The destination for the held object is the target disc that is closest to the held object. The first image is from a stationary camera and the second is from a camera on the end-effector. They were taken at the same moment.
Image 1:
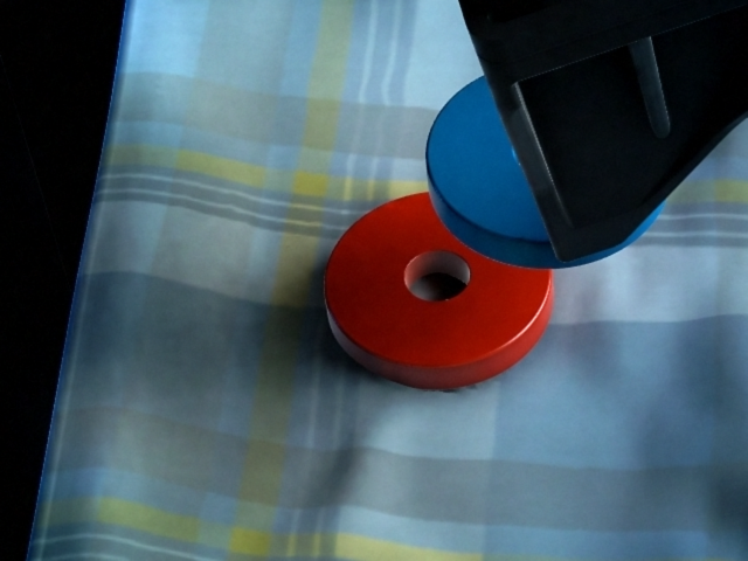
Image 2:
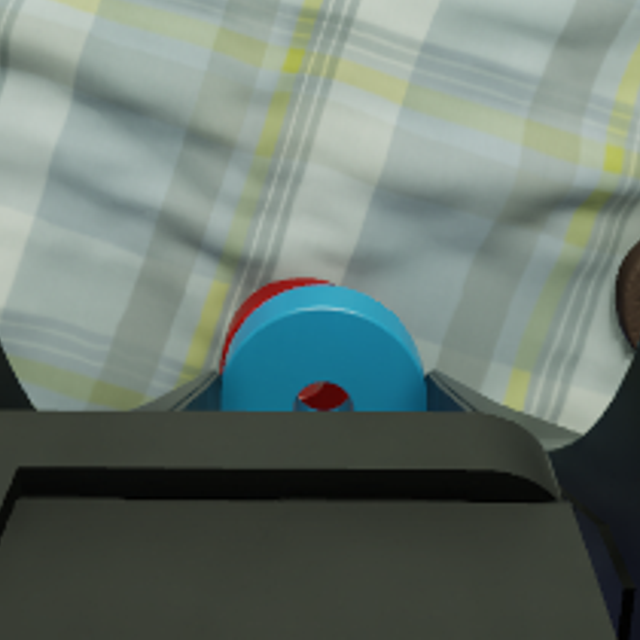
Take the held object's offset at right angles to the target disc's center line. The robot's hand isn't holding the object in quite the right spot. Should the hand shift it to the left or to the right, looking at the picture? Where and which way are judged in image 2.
It should shift it to the left.
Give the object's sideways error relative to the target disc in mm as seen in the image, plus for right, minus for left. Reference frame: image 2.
+5 mm
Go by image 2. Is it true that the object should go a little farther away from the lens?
Yes
